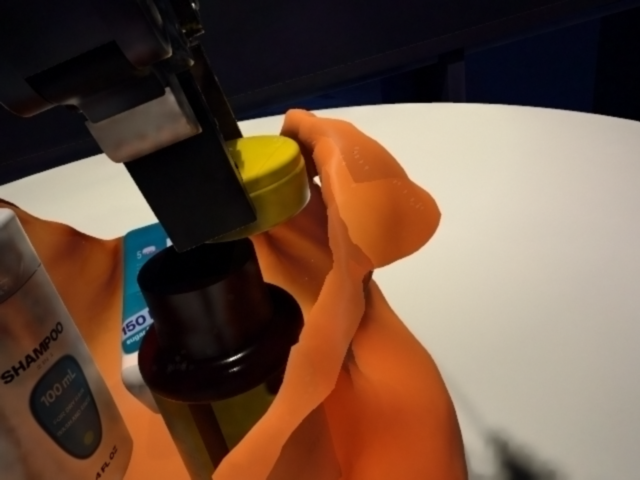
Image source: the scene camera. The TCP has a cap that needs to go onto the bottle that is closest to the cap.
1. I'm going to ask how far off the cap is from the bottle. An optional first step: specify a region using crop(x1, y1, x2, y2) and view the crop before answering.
crop(40, 40, 420, 420)
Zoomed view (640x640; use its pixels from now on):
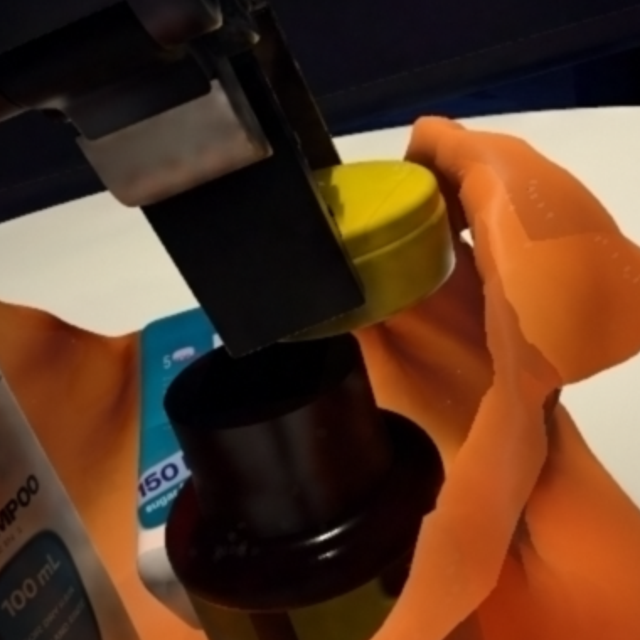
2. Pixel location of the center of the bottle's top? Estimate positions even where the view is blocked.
(263, 371)
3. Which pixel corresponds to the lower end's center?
(341, 282)
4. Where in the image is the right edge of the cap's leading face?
(450, 248)
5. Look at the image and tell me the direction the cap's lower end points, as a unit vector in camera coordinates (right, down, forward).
[0.20, 0.86, 0.47]
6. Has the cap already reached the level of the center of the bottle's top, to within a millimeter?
No
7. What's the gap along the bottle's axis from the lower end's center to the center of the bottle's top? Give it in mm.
8.1 mm
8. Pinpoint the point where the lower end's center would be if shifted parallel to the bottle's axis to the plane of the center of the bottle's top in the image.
(352, 323)
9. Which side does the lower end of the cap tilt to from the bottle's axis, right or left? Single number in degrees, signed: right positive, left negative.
1
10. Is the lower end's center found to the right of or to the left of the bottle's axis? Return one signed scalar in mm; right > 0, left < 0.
16.7
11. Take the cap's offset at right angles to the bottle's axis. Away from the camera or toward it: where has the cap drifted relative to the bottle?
Away from it
